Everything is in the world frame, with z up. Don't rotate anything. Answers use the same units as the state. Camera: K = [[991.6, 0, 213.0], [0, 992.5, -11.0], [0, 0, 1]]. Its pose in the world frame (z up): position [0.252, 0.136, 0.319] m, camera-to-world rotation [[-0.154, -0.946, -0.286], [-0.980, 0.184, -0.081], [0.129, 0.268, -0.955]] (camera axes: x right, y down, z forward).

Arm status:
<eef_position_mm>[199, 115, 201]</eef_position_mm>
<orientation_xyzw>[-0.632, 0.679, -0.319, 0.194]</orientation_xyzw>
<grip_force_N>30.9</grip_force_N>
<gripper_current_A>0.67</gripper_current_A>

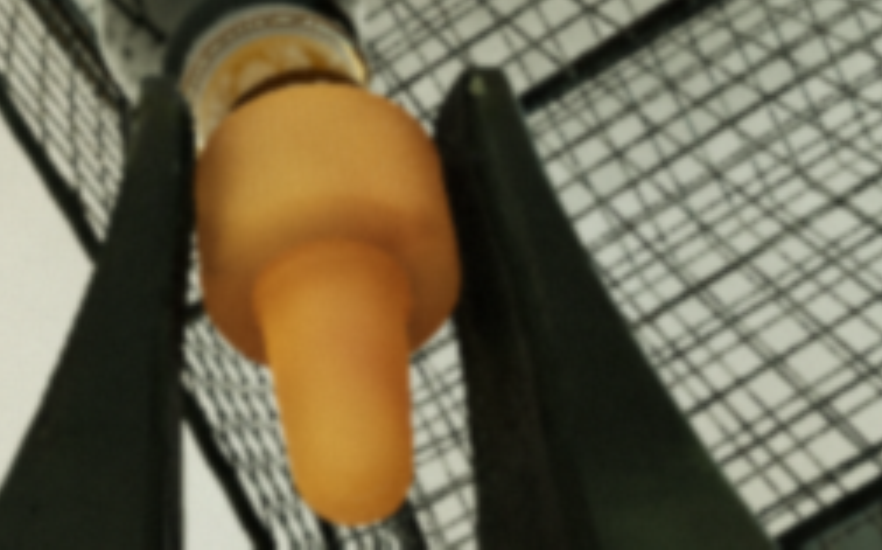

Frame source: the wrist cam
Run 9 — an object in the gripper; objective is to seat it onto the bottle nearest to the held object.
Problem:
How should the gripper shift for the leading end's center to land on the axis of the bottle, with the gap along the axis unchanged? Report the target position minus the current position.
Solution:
[0, 0, 0]
